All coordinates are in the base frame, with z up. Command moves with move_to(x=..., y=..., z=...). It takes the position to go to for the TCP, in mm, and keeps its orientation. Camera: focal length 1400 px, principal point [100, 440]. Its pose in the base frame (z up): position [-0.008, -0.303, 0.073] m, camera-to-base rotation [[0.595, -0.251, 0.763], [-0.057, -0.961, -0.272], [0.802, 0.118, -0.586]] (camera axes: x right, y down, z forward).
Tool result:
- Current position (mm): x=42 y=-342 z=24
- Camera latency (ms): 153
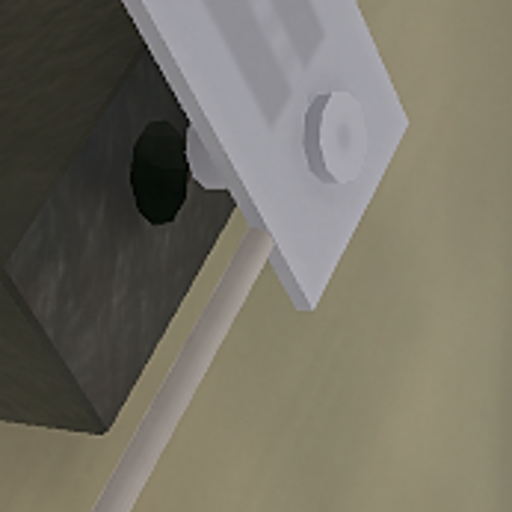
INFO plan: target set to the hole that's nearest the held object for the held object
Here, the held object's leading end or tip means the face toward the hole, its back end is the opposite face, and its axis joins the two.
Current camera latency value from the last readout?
153 ms

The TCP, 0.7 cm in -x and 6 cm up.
move_to(x=35, y=-342, z=84)

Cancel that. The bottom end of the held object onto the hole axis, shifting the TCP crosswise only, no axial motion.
move_to(x=40, y=-344, z=24)
